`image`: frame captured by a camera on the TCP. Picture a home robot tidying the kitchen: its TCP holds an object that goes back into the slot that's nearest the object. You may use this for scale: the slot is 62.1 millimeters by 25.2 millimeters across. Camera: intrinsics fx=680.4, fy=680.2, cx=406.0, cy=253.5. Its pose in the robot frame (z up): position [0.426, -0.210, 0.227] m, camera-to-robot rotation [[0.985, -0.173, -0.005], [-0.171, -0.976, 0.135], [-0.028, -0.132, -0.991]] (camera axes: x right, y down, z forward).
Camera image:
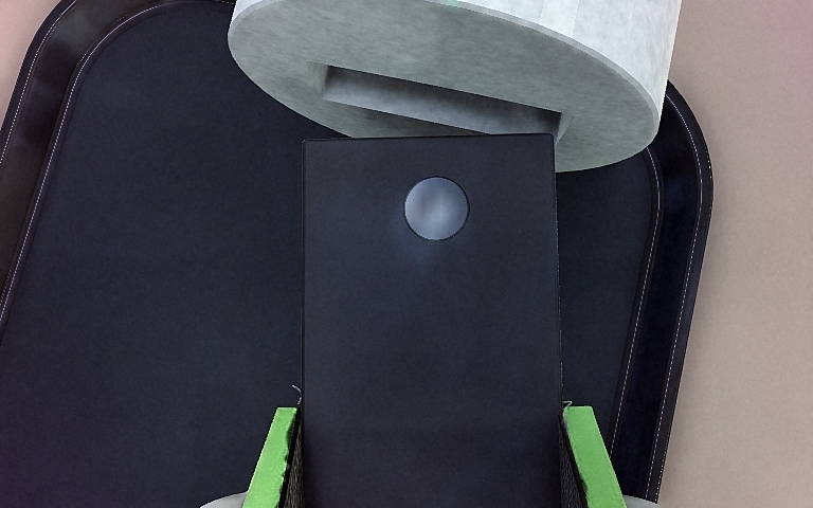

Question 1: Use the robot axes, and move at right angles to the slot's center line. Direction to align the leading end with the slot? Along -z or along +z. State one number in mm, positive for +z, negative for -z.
3
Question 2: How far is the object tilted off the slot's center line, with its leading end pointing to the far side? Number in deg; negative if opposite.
-1
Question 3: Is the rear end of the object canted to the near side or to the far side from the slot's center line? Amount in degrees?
1° to the far side
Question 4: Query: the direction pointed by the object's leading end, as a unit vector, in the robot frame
[0.16, 0.99, 0.03]
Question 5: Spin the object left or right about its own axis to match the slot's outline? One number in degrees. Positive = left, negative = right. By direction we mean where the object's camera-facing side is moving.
-1
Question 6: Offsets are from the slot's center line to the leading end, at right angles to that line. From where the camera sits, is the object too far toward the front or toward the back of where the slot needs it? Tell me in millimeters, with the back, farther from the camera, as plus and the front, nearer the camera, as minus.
+3 mm
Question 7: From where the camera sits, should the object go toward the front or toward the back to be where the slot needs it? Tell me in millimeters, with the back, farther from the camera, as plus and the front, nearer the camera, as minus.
-3 mm
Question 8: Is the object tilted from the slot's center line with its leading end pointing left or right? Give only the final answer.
Left
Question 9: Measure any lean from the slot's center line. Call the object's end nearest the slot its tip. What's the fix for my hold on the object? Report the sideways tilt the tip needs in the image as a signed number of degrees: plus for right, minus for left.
13°
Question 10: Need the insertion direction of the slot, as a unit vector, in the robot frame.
[0.38, 0.92, 0.00]
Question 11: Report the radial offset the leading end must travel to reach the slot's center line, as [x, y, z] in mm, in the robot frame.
[0.4, -0.2, 2.6]
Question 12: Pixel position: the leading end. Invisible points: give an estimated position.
(427, 146)
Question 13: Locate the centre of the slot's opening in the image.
(437, 106)
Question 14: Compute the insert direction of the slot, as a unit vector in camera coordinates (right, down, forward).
[0.22, -0.97, 0.12]
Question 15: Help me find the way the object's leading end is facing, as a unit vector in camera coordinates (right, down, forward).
[-0.02, -0.99, 0.10]
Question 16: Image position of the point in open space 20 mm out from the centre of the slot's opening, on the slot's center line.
(420, 185)
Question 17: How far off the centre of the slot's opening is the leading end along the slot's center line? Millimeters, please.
9 mm
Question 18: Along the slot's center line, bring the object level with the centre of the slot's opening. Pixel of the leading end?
(435, 109)
